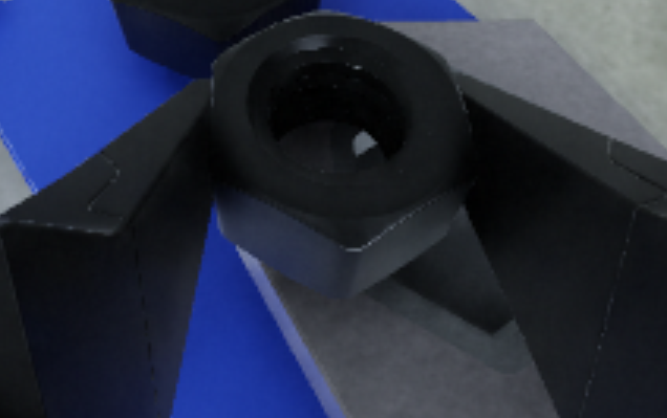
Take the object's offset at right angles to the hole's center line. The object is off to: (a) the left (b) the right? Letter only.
a
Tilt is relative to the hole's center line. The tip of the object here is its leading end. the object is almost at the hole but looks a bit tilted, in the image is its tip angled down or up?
its tip is angled down.
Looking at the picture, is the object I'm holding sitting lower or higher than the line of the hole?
higher
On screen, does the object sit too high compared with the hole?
Yes
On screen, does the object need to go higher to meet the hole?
No
